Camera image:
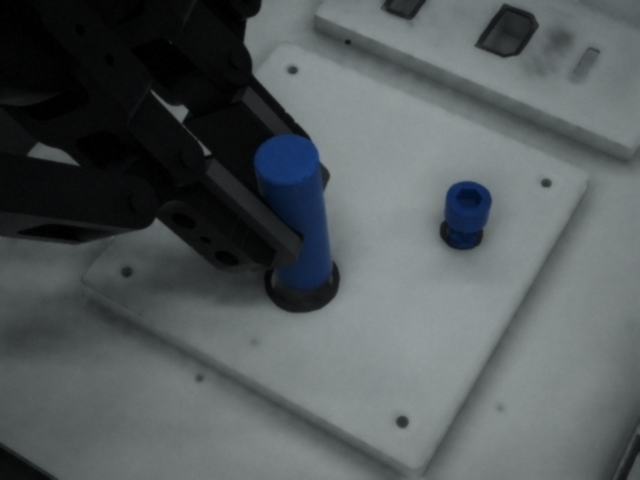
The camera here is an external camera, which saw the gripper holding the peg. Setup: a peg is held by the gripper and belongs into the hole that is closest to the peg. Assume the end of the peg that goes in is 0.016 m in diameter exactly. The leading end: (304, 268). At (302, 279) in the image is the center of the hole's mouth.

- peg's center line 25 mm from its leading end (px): (296, 217)
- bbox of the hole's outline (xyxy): [271, 254, 332, 306]
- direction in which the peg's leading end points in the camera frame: [0.08, 0.56, 0.82]
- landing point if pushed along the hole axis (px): (305, 274)
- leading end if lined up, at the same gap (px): (301, 274)
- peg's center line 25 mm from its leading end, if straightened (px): (302, 218)

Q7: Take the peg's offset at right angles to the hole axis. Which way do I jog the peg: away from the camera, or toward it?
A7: toward

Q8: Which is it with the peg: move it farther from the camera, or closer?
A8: Move it closer to the camera, 1.8 mm.

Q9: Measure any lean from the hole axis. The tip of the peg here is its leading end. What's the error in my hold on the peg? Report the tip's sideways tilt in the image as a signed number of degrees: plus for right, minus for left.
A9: 3.5°

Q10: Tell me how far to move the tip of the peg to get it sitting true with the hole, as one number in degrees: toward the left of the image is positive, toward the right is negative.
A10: 3.5°
